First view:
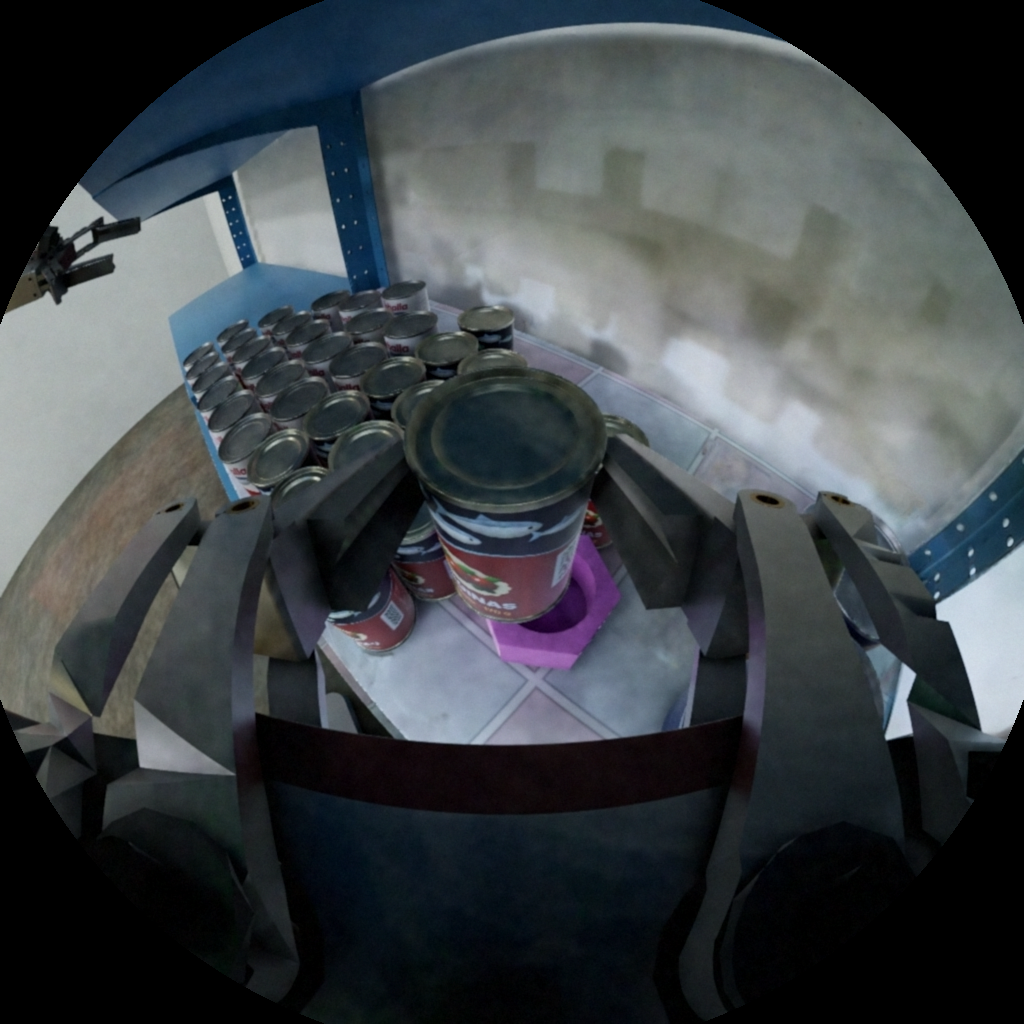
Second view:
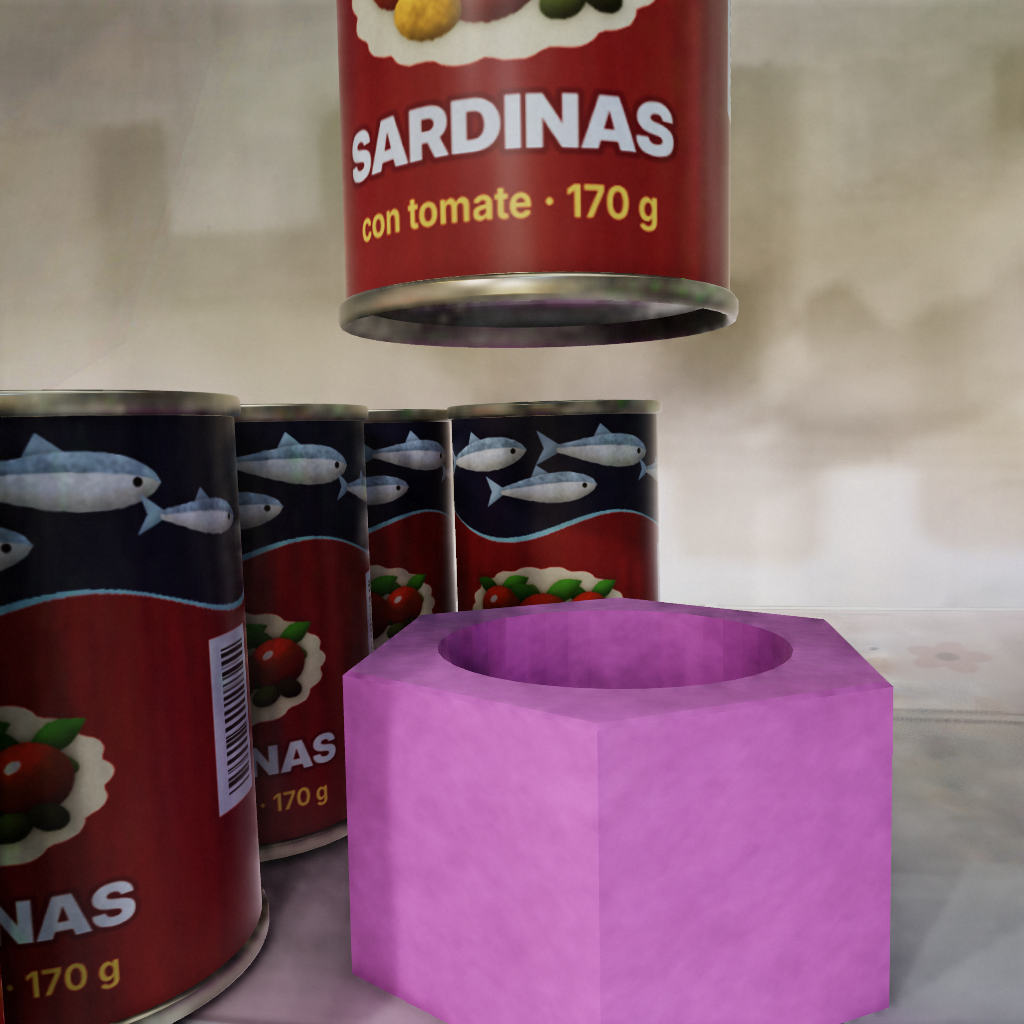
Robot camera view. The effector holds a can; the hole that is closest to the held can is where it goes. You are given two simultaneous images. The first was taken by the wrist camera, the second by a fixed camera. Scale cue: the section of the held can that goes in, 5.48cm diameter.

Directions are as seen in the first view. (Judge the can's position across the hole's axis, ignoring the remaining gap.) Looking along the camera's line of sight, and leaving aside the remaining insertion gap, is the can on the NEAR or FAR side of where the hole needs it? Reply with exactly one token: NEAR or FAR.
NEAR

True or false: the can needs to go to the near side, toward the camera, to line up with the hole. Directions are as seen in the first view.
False

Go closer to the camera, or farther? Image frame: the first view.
Farther.

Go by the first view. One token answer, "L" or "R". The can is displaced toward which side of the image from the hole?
L

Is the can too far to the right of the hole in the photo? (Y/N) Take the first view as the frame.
N

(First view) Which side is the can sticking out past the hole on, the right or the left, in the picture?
left
